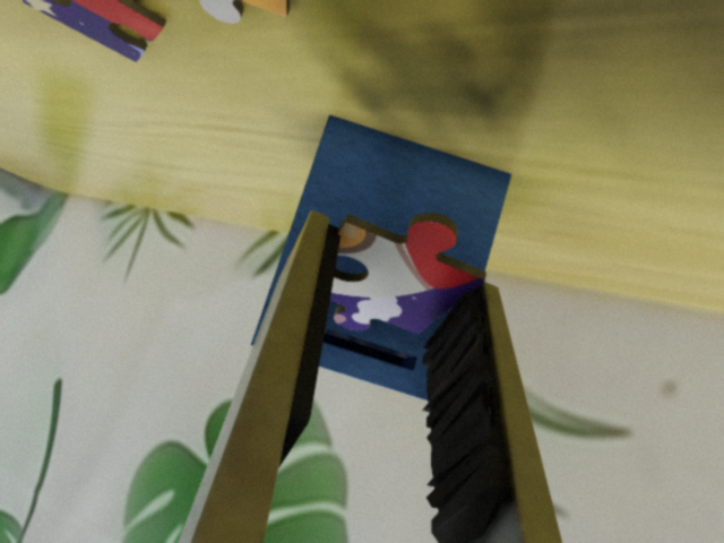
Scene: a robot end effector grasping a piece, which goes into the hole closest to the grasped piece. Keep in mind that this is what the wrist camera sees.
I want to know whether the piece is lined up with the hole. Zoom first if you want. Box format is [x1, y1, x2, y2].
[220, 170, 510, 460]
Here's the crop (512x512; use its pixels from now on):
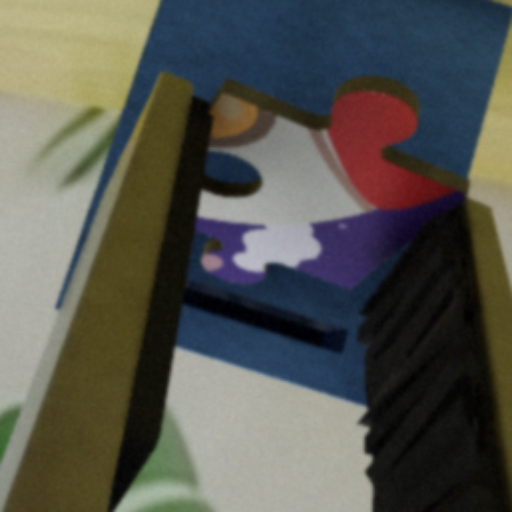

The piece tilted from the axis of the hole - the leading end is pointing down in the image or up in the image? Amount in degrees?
Down, 18 degrees

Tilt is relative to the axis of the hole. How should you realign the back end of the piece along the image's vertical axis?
Tilt it down

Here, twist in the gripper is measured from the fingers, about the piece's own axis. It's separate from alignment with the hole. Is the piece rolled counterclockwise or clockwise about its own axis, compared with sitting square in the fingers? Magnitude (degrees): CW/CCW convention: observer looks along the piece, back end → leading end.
0 degrees

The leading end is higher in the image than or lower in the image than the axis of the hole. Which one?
Higher

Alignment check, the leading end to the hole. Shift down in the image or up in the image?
Down

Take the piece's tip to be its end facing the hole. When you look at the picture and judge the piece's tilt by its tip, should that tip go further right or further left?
The tip should go further right.

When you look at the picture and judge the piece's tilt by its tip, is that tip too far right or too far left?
The tip is too far left.

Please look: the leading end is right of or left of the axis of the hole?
Left

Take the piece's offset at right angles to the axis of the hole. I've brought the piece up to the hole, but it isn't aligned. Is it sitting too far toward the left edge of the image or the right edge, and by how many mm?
The left edge, 4 mm

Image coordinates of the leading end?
(223, 272)

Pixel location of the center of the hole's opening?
(247, 311)

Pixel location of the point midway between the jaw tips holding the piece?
(295, 205)

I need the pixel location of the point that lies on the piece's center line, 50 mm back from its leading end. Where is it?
(390, 94)

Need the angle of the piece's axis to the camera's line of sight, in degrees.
30 degrees

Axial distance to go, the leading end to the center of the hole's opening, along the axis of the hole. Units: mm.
Can't tell exactly when looking along the axis: roughly 3 to 21 mm. A look from the side would help.

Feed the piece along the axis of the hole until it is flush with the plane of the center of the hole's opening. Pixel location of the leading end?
(219, 278)

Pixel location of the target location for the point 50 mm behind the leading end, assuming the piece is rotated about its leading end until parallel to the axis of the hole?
(250, 238)
